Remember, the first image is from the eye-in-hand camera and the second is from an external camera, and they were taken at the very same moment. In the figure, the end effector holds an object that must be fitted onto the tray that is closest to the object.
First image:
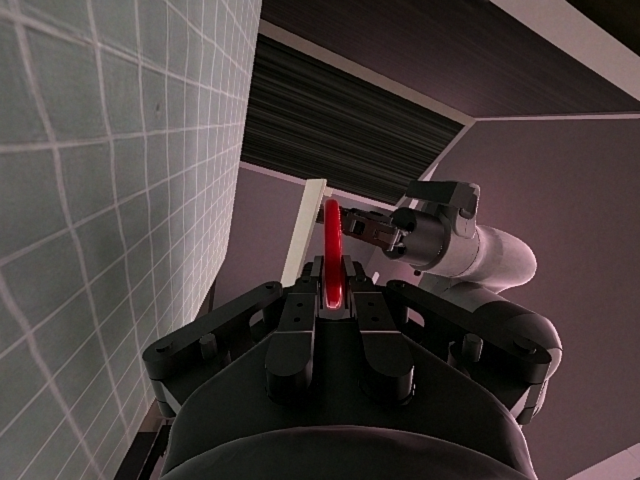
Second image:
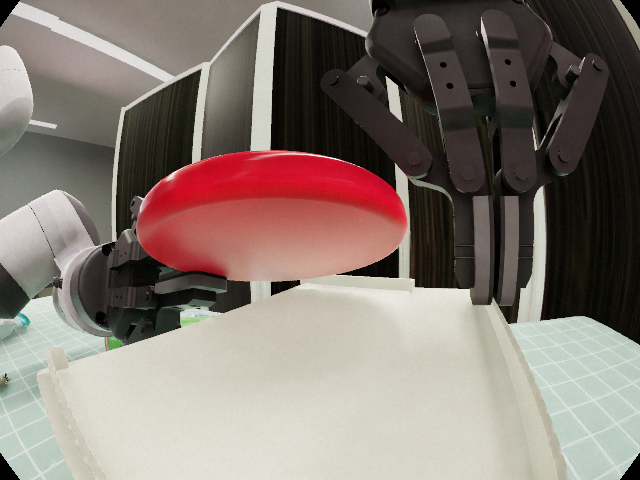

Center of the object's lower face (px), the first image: (325,253)
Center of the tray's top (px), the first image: (298,247)
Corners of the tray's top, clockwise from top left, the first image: (309,177), (327,180), (282,340), (281,284)
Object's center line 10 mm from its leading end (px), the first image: (336,253)
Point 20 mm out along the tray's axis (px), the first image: (316,251)
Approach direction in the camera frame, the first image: [-0.95, -0.21, -0.24]
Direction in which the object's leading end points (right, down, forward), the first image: [-1.00, 0.02, 0.05]
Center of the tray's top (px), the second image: (339,336)
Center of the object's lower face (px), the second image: (272,258)
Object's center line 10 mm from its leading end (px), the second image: (272,232)
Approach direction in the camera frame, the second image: [0.03, 1.00, 0.04]
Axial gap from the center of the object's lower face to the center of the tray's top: 21.5 mm
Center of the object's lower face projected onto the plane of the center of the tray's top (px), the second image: (275,314)
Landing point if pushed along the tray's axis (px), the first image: (303,248)
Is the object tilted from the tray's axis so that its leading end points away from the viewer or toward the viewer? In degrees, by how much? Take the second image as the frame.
22° toward
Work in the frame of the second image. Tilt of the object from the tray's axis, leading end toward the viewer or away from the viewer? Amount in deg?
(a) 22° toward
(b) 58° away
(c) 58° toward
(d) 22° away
a
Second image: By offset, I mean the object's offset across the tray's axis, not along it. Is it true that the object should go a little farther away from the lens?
No
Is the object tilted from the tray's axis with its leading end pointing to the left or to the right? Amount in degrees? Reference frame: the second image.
1° right
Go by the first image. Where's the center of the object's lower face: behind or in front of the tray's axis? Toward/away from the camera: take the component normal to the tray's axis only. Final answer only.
In front
